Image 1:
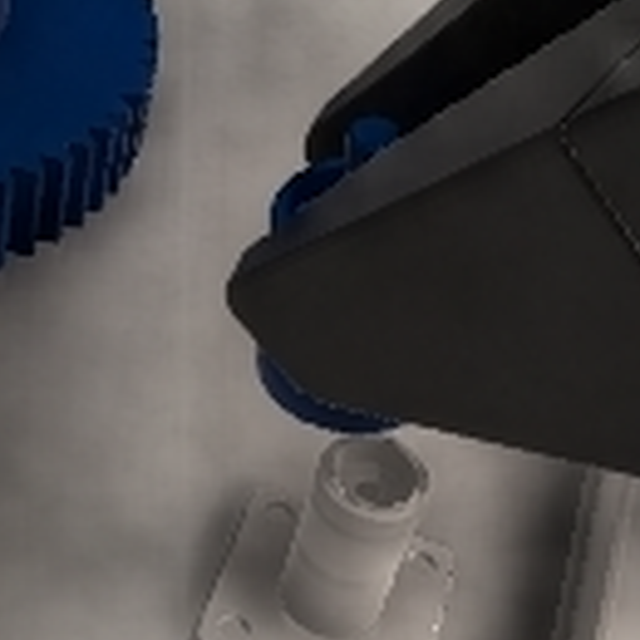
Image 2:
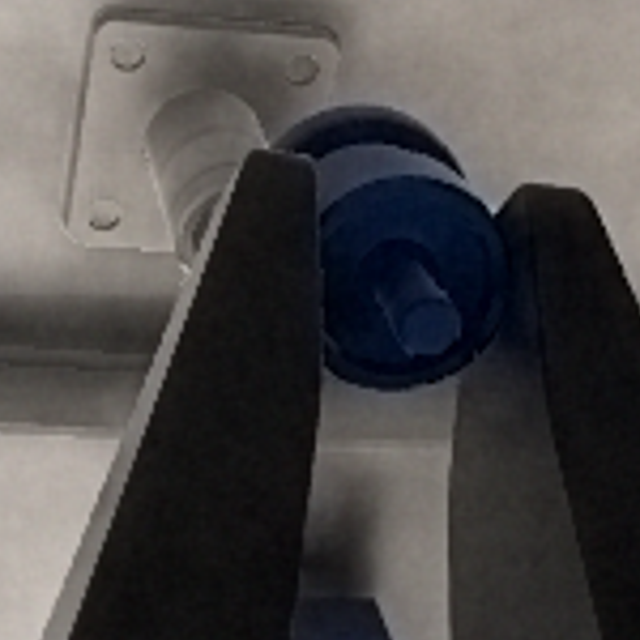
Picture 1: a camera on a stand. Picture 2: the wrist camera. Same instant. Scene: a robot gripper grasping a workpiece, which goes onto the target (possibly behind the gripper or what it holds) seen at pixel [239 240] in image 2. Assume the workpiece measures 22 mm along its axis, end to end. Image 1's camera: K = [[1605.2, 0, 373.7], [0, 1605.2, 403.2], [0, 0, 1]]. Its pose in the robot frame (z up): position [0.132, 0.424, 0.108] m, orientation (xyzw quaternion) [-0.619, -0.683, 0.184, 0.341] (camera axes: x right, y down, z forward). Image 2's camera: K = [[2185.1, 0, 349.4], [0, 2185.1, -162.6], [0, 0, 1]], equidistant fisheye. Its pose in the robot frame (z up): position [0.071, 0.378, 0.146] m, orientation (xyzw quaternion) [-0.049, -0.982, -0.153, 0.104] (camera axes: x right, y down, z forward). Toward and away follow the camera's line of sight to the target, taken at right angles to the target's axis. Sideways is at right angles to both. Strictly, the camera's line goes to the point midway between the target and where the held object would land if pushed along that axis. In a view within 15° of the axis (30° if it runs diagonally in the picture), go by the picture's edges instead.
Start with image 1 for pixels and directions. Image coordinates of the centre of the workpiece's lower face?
(352, 366)
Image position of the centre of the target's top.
(376, 472)
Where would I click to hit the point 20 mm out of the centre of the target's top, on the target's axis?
(451, 270)
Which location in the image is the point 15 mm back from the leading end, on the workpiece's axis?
(367, 210)
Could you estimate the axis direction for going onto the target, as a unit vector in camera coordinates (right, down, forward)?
[-0.24, 0.67, 0.70]
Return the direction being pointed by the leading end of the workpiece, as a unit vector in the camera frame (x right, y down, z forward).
[-0.08, 0.68, 0.73]
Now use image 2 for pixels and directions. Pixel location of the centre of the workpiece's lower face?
(354, 211)
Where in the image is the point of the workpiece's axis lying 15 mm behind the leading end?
(404, 289)
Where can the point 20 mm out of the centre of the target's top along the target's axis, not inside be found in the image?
(302, 401)
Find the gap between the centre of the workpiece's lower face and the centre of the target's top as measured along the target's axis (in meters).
0.003
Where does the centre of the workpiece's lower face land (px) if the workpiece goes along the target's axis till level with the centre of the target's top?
(342, 187)
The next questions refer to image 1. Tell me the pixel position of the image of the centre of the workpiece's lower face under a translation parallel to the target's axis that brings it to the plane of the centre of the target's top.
(342, 397)
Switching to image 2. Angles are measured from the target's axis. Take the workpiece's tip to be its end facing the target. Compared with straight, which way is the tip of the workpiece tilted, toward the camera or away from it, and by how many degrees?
Away from the camera, 9°
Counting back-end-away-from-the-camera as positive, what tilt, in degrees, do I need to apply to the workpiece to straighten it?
9 degrees
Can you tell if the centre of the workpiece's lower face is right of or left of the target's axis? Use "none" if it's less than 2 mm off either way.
right
